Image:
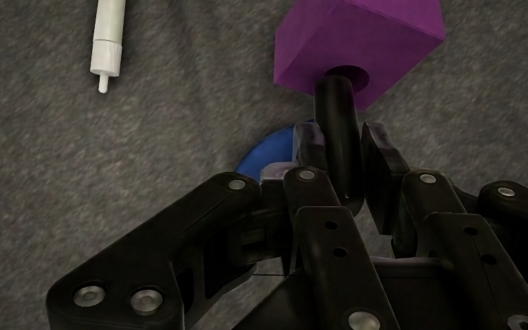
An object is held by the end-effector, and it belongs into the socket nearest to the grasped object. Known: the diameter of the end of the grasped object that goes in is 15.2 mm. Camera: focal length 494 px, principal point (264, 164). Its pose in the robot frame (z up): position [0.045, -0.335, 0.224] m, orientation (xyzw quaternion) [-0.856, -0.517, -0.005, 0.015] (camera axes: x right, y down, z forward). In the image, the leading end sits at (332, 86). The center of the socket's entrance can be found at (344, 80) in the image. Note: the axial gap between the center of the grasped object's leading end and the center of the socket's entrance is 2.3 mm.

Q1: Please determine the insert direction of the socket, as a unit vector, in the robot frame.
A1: [-0.76, 0.46, -0.45]
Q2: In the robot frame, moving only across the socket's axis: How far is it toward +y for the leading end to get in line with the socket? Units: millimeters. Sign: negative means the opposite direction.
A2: +4.2
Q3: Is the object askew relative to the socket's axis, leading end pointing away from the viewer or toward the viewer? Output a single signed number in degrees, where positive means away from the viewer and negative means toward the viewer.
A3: -2.4
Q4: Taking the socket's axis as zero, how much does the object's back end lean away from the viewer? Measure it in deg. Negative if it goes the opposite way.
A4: +2.4
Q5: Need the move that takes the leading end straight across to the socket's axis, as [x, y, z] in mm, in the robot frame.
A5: [2.1, 4.2, 0.7]
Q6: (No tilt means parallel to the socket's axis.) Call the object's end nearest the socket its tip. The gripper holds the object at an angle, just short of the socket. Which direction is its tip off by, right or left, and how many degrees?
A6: Left, 2.9 degrees
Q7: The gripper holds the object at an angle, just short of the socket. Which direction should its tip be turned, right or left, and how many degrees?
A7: Right, 2.9 degrees
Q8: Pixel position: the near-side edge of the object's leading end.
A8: (331, 74)
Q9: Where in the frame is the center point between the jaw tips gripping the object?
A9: (338, 148)
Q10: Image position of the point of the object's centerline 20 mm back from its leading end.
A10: (336, 132)
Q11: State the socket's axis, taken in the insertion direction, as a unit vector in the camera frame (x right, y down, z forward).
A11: [0.04, -0.88, 0.47]
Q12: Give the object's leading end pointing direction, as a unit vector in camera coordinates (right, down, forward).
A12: [-0.02, -0.90, 0.44]
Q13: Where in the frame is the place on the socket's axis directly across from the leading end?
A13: (345, 85)
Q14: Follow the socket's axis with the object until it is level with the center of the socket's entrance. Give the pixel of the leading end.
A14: (332, 81)
